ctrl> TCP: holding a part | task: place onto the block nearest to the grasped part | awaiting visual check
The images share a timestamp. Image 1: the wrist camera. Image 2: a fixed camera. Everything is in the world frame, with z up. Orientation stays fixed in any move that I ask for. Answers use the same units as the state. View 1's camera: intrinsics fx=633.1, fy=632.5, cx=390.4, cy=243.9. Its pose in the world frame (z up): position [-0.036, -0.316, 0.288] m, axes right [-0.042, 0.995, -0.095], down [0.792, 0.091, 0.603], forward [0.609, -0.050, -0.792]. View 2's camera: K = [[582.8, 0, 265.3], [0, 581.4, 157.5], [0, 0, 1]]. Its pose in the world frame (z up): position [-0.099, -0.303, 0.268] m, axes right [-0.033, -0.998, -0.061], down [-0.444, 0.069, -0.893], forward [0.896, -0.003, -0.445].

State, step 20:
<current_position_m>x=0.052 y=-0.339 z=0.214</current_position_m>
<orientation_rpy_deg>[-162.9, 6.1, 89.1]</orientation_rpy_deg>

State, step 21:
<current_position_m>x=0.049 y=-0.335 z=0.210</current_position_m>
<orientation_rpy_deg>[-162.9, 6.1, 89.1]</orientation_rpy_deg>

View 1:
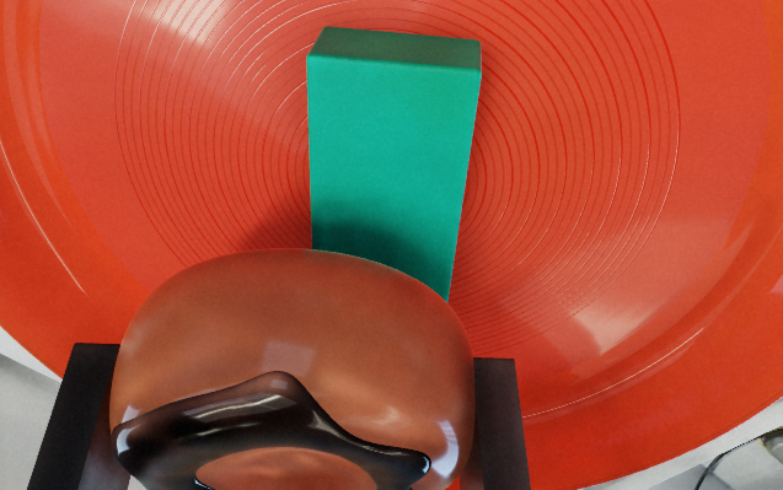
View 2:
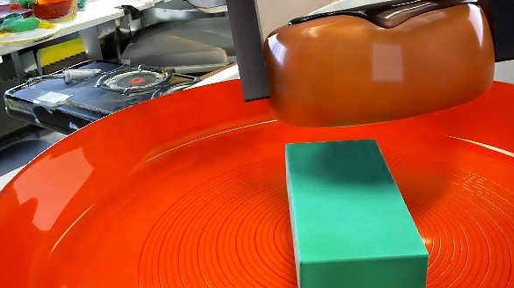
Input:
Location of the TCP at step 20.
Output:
x=0.052 y=-0.339 z=0.214

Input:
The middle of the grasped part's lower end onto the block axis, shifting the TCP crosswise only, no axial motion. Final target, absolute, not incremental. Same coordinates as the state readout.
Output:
x=0.031 y=-0.323 z=0.210
